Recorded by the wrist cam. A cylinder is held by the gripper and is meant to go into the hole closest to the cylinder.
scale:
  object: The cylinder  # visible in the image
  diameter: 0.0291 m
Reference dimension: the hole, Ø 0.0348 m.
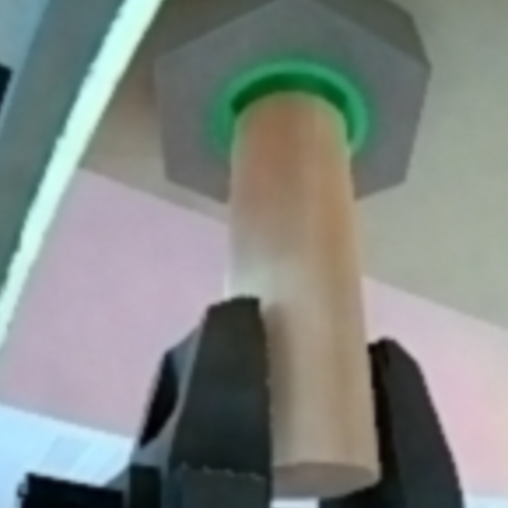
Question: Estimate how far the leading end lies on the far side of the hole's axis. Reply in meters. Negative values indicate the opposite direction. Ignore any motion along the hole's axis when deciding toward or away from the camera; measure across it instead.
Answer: 0.000
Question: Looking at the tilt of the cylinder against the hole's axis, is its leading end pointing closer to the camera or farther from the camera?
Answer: closer
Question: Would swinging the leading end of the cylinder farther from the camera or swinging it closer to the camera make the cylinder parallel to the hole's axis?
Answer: farther
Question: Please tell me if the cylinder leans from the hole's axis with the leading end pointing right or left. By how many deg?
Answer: 1.4 degrees right
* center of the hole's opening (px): [290, 126]
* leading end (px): [290, 133]
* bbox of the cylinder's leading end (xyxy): [234, 91, 346, 171]
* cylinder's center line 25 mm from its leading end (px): [291, 209]
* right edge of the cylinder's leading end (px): [346, 132]
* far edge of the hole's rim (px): [292, 175]
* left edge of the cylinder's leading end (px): [234, 136]
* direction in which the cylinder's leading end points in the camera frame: [-0.07, -0.82, 0.57]
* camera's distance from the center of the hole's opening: 16.8 cm
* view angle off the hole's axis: 38.1 degrees
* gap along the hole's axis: 0.003 m
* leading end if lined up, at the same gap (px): [290, 135]
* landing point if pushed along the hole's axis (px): [289, 125]
